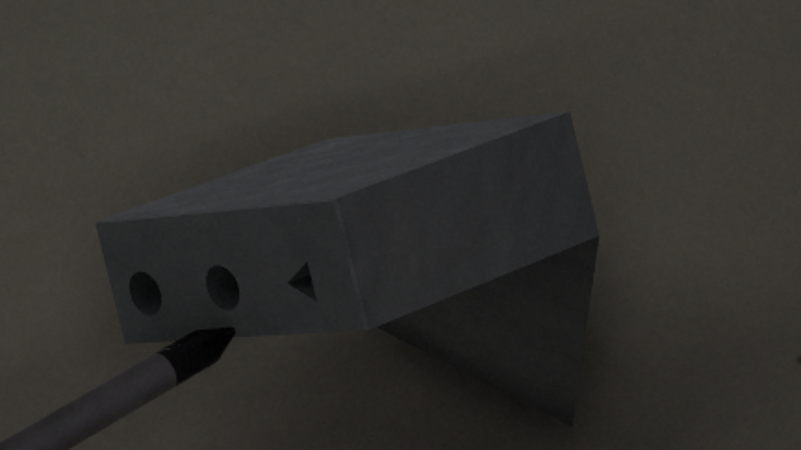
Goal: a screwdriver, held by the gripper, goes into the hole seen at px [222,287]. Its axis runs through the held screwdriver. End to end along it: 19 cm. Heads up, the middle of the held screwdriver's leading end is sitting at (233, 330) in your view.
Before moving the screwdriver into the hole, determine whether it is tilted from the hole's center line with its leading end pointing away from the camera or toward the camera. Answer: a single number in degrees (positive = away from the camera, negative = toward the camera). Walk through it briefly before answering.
Leading end at (233, 330)
30 mm back along its center line: (49, 436)
If it were straight, that would be at (55, 400)
The difference has a component of 22.1 px away from the camera
At about 5.08 px/mm, that's 22.1 / 5.08 = 4.4 mm
Its rear end leans asin(4.4 / 30) = 8° that way, so its leading end points toward the camera
Answer: -8

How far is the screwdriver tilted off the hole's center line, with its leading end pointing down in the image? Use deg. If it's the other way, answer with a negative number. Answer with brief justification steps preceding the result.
Leading end at (233, 330)
30 mm back along its center line: (49, 436)
If it were straight, that would be at (55, 400)
The difference has a component of 31.5 px down in the image
At about 8.34 px/mm, that's 31.5 / 8.34 = 3.8 mm
Its rear end leans asin(3.8 / 30) = 7° that way, so its leading end points up in the image
Answer: -7

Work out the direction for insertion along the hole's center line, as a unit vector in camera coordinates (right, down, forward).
[0.73, -0.24, 0.64]

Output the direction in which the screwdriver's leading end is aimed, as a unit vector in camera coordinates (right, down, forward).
[0.75, -0.39, 0.53]

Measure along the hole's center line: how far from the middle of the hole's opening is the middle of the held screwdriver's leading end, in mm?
1.8 mm

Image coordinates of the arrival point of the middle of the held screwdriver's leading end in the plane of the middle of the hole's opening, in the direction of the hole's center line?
(243, 326)
